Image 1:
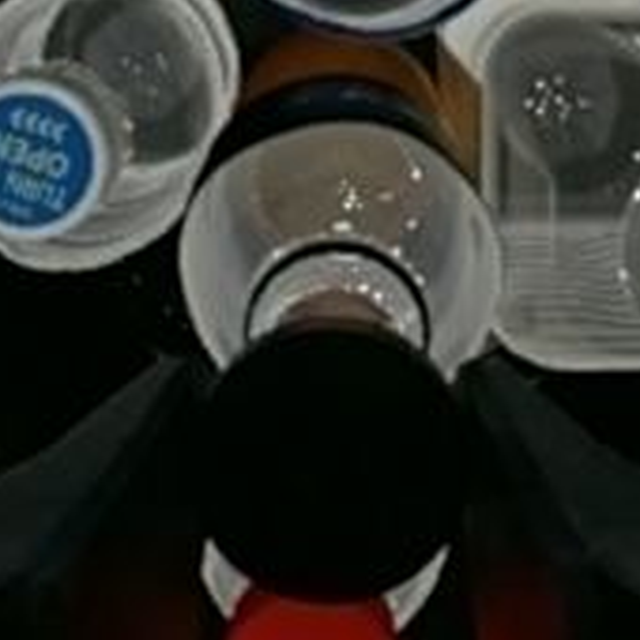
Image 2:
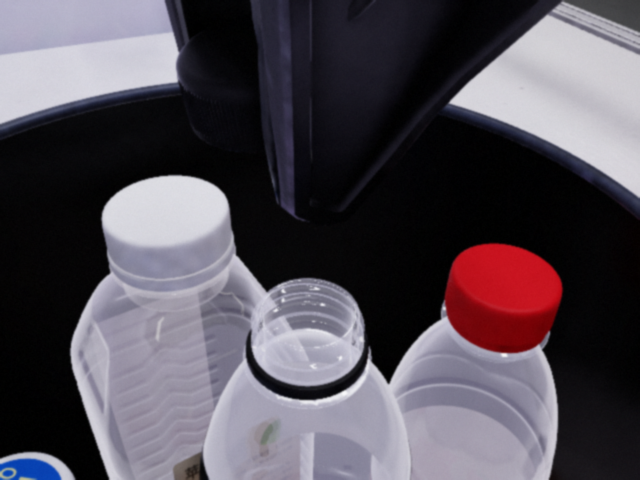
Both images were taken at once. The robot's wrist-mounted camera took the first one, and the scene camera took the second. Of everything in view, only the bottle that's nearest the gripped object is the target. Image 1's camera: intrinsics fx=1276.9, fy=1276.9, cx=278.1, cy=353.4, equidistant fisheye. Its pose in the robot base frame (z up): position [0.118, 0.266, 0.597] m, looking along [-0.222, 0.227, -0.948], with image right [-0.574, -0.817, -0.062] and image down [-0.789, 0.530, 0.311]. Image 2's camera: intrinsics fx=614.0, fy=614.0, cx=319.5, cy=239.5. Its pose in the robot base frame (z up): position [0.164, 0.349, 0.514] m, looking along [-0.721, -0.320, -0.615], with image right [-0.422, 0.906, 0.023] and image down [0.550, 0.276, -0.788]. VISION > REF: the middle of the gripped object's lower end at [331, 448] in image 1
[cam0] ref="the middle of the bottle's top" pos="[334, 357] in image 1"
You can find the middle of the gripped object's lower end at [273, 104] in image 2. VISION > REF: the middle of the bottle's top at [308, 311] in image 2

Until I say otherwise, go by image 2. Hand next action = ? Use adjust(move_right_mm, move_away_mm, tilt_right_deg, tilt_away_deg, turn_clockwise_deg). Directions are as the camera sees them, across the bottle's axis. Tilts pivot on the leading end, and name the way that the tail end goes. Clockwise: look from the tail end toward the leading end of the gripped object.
adjust(6.9, 3.0, 8, 5, 0)
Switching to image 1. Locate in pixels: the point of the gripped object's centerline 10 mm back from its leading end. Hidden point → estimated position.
[329, 470]
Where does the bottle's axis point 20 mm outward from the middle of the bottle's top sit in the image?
[332, 402]
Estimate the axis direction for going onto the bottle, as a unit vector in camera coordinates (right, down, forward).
[0.06, -0.31, 0.95]
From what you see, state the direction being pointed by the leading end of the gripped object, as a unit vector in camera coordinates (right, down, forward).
[0.06, -0.15, 0.99]
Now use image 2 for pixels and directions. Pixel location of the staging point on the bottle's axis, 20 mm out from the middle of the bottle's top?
[309, 246]
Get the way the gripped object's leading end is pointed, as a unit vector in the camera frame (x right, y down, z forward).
[0.12, 0.73, 0.67]
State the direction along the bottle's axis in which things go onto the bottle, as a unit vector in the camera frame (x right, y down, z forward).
[-0.02, 0.79, 0.61]
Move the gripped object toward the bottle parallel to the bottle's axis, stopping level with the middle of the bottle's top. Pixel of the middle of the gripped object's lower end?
[278, 321]
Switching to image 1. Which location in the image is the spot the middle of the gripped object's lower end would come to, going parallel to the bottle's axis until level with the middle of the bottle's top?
[339, 310]
